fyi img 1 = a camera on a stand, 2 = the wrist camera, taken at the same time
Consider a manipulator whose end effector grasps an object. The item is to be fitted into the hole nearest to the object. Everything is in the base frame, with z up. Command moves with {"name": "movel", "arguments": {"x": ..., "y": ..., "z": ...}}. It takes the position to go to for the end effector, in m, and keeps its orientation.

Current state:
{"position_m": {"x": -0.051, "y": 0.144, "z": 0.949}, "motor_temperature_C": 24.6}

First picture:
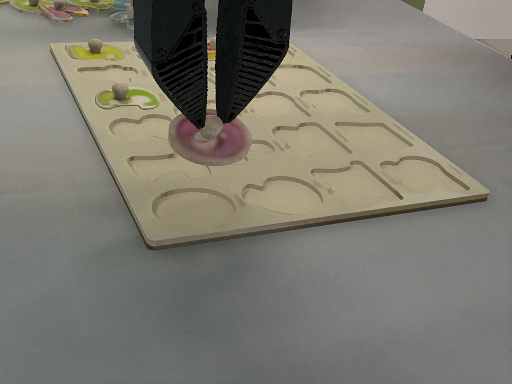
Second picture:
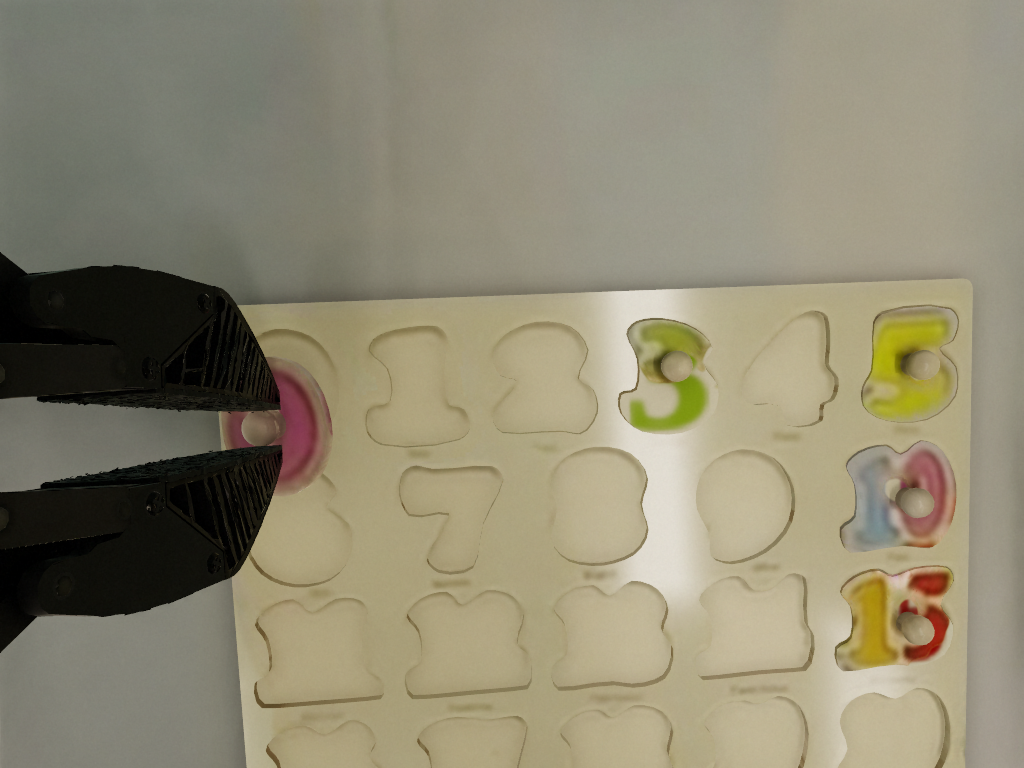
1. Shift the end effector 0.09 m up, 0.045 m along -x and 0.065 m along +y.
{"name": "movel", "arguments": {"x": -0.096, "y": 0.209, "z": 1.039}}
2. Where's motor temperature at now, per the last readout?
24.6 C
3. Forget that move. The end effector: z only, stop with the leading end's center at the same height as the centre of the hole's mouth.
{"name": "movel", "arguments": {"x": -0.051, "y": 0.144, "z": 0.913}}
